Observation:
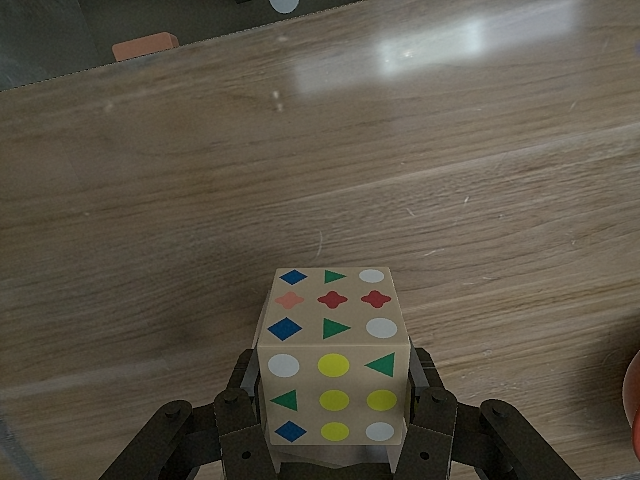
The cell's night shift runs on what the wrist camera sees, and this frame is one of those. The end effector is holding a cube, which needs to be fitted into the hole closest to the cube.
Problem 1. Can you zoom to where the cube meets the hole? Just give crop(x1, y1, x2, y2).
crop(210, 230, 460, 480)
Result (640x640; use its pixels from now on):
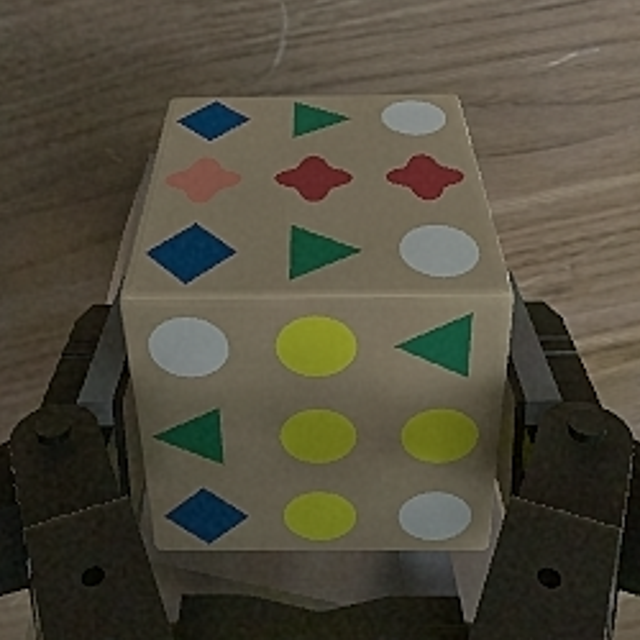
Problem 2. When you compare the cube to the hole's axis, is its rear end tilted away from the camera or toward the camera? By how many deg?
Toward, 13 deg
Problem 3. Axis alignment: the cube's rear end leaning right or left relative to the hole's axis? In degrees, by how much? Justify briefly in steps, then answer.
Leading end at (319, 416)
50 mm back along its center line: (314, 209)
If it were straight, that would be at (413, 205)
The difference has a component of 86.3 px left
At about 5.8 px/mm, that's 86.3 / 5.8 = 14.9 mm
Its rear end leans asin(14.9 / 50) = 17° that way, so its leading end points right
So: Left, 17 deg
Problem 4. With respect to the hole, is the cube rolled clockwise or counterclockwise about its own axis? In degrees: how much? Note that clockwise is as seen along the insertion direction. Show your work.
Across its leading end, its midline runs from (175, 417) to (464, 416)
Matched to the hole, that would run from (175, 421) to (463, 412)
So it's rolled about 2° clockwise
So: Clockwise, 2 deg
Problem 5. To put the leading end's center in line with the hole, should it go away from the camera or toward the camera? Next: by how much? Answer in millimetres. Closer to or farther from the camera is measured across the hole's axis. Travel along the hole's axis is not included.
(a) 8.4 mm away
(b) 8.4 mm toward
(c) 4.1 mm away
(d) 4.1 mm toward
c
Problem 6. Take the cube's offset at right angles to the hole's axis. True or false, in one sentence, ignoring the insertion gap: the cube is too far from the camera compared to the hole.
False, it is not too far from the camera.
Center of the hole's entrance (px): (298, 457)
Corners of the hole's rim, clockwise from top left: (168, 323), (413, 386), (466, 632), (135, 558)
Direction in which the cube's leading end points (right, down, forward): [0.03, 0.90, 0.44]
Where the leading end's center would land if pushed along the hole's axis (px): (294, 472)
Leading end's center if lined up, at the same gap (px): (322, 402)
